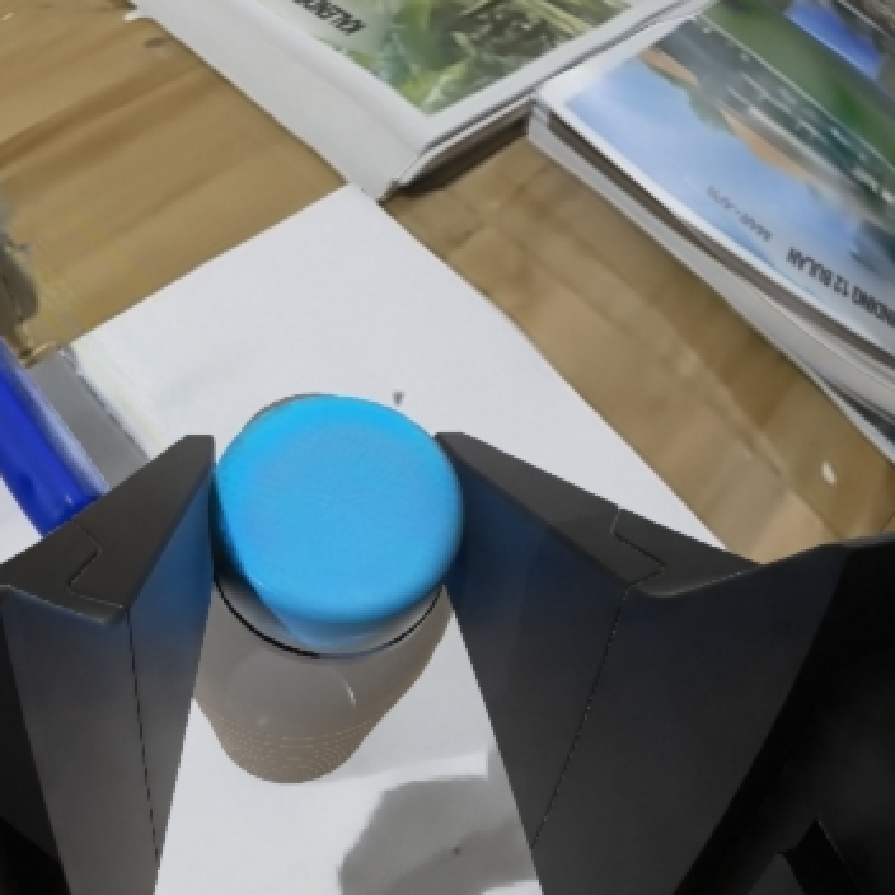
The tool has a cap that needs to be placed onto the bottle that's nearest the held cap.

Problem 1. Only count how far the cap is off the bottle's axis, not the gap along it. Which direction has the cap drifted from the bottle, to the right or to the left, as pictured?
It has drifted to the right.

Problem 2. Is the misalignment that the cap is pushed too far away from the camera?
No

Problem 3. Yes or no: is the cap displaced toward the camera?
Yes

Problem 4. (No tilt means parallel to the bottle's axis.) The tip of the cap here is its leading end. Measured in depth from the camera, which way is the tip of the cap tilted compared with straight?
Toward the camera

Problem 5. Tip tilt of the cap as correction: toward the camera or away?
As correction, the tip should be tilted 7° away from the camera.

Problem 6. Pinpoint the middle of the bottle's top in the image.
[317, 468]

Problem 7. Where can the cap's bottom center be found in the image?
[326, 553]

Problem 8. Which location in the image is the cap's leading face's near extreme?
[296, 663]

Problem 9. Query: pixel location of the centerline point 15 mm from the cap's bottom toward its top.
[340, 501]

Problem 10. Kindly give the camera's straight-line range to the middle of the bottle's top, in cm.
11.7 cm

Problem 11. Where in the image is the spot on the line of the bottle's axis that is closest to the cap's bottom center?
[320, 455]

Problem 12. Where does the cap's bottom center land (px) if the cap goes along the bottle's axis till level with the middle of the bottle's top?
[323, 564]
